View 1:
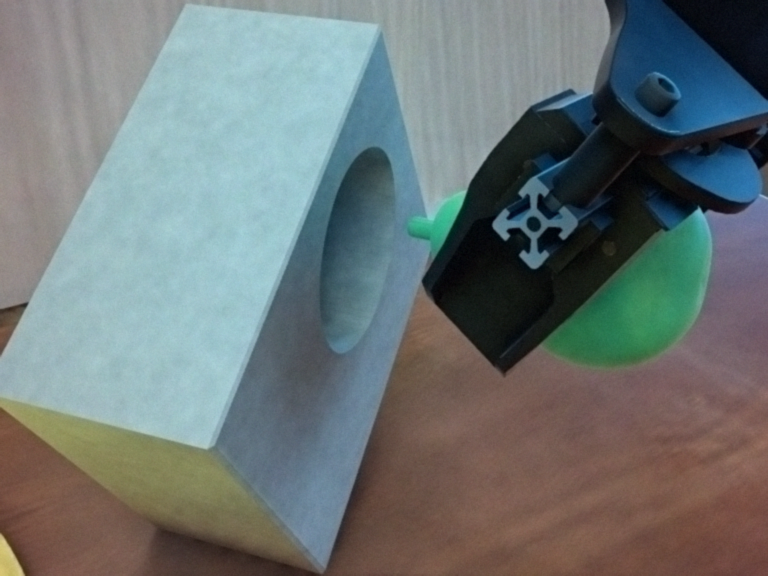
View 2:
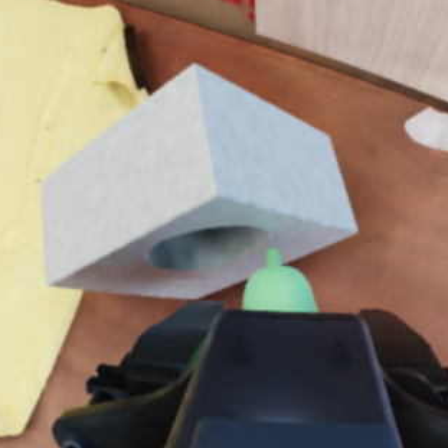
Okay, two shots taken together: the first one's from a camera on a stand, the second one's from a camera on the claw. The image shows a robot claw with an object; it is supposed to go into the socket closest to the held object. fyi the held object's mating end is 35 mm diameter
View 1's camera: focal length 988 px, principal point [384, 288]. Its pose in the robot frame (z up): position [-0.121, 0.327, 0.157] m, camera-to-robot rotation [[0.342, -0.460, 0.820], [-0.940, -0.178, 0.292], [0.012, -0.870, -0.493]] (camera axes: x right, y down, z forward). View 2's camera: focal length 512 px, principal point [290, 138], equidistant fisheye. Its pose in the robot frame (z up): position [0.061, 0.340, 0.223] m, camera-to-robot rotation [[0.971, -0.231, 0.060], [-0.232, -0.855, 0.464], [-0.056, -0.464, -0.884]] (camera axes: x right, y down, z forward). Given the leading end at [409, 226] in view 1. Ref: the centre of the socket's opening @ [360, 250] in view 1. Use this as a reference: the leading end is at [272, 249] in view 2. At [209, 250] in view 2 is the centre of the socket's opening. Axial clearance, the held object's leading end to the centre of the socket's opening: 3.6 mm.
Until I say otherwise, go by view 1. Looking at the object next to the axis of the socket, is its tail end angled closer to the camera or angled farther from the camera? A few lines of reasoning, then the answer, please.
If it were straight, the object would be seen about 74° from end-on
It's seen about 67° from end-on
Its tail end leans 74 - 67 = 7° closer to the camera, so its leading end points farther from the camera
So: Closer

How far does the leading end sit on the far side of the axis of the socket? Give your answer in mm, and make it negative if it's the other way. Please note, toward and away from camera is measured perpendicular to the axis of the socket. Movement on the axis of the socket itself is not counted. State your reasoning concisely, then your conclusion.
View 1: leading end at [409, 226], socket at [360, 250]
View 2: leading end at [272, 249], socket at [209, 250]
Let g be the gap along the axis, d the offset away from view 1's camera, and s the offset downward in view 1
s ≈ -6.5 mm
In view 1 it looks 9.3 mm out along the axis: 0.95 g + 0.32 d + 0.01 s = 9.3
In view 2 it looks 19.7 mm across the axis (right is positive): 0.94 d - 0.33 s = 19.7
Solving: g = 3.6 mm, d = 18.7 mm
So: +18.7

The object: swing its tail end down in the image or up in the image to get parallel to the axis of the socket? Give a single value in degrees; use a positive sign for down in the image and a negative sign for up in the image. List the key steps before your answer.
Leading end at [409, 226]
50 mm back along its center line: [647, 272]
If it were straight, that would be at [652, 266]
The difference has a component of 6.3 px down in the image
At about 5.2 px/mm, that's 6.3 / 5.2 = 1.2 mm
Its tail end leans asin(1.2 / 50) = 1° that way, so its leading end points up in the image
So: -1
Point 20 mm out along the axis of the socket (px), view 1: [459, 267]
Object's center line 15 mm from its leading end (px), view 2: [277, 295]
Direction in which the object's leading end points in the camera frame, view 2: [-0.11, -0.86, 0.50]
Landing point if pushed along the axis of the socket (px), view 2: [270, 239]
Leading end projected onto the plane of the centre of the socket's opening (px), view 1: [393, 223]

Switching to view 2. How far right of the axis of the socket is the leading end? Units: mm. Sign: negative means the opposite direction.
+19.7

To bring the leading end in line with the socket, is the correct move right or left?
Left
